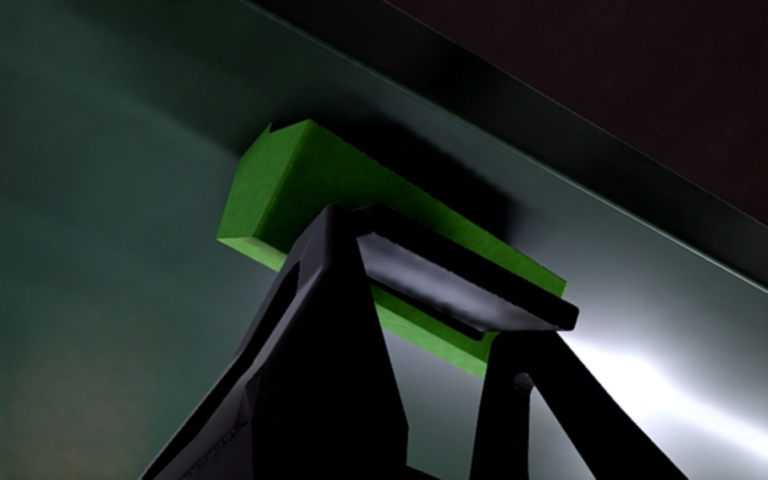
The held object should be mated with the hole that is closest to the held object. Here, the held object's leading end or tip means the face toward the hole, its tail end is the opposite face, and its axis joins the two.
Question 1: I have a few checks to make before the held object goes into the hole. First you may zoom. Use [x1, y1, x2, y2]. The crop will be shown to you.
[230, 110, 570, 450]
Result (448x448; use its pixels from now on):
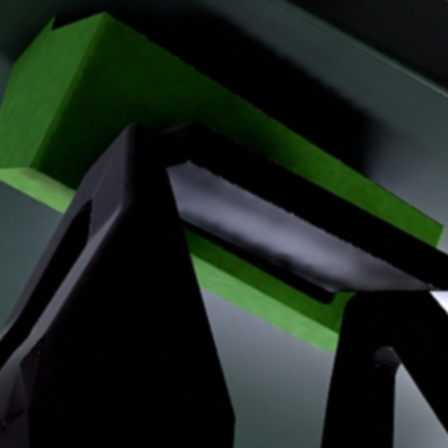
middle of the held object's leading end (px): (224, 223)
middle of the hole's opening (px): (227, 223)
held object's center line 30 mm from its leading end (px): (319, 212)
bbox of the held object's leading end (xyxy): [92, 146, 342, 294]
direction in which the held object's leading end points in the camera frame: [-0.46, 0.10, 0.88]
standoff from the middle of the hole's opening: 2.7 mm
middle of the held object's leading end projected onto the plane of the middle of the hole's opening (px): (216, 223)
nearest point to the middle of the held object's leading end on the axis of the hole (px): (235, 224)
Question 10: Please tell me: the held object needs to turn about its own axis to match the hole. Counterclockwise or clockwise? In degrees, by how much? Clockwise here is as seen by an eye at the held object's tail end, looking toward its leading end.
clockwise, 2°
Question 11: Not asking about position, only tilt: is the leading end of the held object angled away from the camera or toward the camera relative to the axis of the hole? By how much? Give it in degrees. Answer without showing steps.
away, 1°
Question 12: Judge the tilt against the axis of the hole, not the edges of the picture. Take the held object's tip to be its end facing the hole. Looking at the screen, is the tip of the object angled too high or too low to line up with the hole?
Too low
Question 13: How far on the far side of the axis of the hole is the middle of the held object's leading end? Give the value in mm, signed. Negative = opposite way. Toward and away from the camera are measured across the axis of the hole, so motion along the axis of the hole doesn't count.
-2.2
